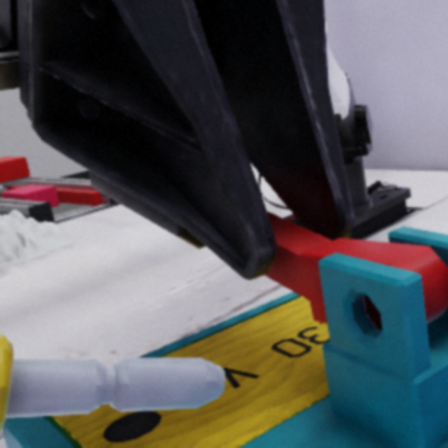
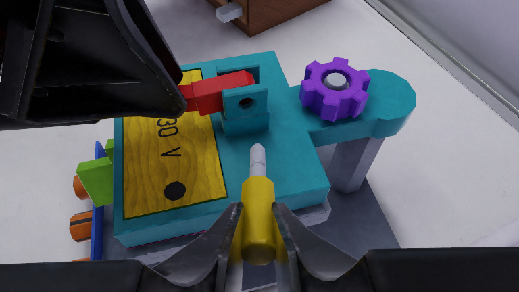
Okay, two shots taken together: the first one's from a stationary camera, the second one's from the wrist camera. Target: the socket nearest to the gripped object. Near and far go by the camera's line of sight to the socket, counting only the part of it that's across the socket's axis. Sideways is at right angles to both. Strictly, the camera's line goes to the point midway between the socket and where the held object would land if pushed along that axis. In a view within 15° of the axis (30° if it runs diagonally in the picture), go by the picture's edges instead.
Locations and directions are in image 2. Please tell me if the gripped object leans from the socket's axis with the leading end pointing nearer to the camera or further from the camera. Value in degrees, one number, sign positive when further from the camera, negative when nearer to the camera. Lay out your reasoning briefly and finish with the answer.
If it were straight, the gripped object would be seen about 56° from end-on
It's seen about 34° from end-on
Its rear end leans 56 - 34 = 22° nearer to the camera, so its leading end points further from the camera
Answer: 22
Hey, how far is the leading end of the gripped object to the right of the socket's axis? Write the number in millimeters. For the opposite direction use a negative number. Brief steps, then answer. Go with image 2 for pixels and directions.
Leading end at [257, 146], socket at [246, 104]
Gap along the axis ≈ 33.1 mm
Pushed straight in, it lands at [245, 104]
Its miss has a component of 0.8 px to the left
Scale that way ≈ 1.62 px/mm
Offset = 0.8 / 1.62 = 0.5 mm
Answer: -0.5
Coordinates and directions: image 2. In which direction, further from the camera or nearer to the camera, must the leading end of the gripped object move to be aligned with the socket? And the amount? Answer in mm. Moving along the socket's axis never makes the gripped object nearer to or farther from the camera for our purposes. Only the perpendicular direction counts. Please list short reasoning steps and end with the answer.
Image 2: leading end at [257, 146], socket at [246, 104]
Image 1: leading end at [221, 381], socket at [362, 317]
Let g be the gap along the axis, d the offset away from image 2's camera, and s the offset to the right in image 2
s ≈ -0.5 mm
In image 2 it looks 24.2 mm out along the axis: 0.75 g + 0.66 d = 24.2
In image 1 it looks -1.0 mm across the axis (down is positive): 0.94 d + 0.35 s = -1.0
Solving: g = 33.0 mm, d = -0.9 mm
Answer: 0.9 mm further
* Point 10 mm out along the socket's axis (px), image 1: [325, 336]
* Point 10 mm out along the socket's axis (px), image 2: [250, 116]
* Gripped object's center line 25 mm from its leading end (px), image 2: [257, 175]
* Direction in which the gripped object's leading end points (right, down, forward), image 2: [-0.01, -0.56, 0.83]
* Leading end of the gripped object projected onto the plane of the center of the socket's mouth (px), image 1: [360, 313]
